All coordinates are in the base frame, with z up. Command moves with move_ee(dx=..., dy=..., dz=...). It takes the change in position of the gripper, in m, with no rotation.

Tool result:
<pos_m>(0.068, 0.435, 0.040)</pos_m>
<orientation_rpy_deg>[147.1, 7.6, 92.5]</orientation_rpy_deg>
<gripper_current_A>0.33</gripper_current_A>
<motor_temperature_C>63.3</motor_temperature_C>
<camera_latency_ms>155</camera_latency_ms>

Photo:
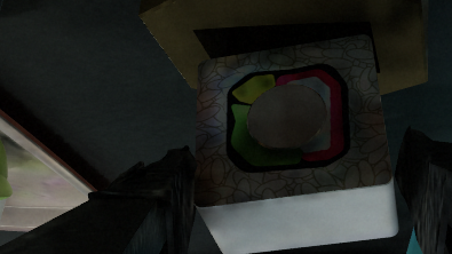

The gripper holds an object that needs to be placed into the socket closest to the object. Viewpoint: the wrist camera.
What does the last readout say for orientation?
[147.1, 7.6, 92.5]
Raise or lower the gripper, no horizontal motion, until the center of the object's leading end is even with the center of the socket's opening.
move_ee(dx=0.000, dy=0.000, dz=-0.006)
